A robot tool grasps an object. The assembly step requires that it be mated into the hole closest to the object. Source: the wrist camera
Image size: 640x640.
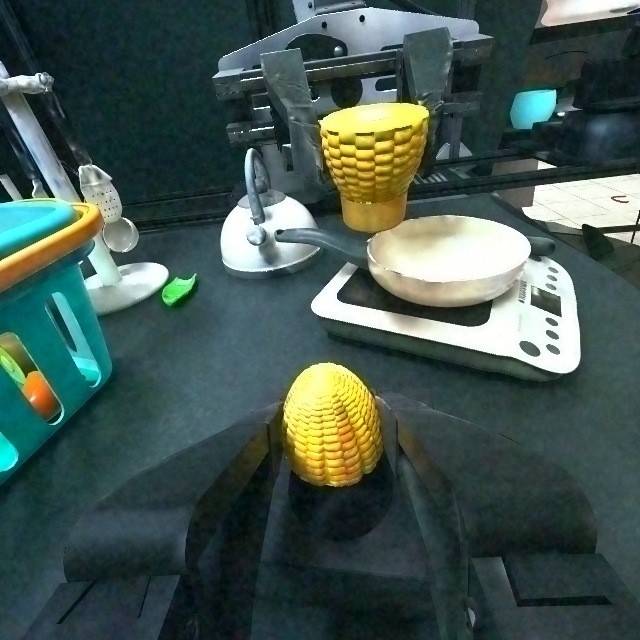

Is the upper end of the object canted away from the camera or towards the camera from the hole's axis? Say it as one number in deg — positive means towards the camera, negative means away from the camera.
2
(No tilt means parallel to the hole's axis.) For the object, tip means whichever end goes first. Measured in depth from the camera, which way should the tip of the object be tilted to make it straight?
Toward the camera
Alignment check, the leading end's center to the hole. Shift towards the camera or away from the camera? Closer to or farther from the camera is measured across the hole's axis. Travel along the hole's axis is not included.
towards
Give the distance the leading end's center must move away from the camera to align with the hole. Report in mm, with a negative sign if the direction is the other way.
-9
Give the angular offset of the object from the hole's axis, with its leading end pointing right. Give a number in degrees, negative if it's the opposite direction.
0
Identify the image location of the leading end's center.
(333, 439)
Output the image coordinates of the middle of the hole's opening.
(339, 481)
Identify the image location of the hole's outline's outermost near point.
(349, 540)
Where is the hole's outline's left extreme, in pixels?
(287, 490)
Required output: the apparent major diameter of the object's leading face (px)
99
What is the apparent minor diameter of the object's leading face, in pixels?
88
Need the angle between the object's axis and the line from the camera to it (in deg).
33
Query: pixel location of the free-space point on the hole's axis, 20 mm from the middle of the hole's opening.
(335, 453)
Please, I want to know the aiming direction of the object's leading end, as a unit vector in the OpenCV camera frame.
[0.12, 0.79, 0.61]
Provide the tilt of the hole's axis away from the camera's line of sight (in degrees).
28
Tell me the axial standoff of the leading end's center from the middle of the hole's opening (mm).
16
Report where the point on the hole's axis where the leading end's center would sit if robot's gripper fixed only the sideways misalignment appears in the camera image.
(336, 459)
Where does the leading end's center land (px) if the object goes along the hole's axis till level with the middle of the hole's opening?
(336, 461)
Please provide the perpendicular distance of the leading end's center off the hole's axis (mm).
9
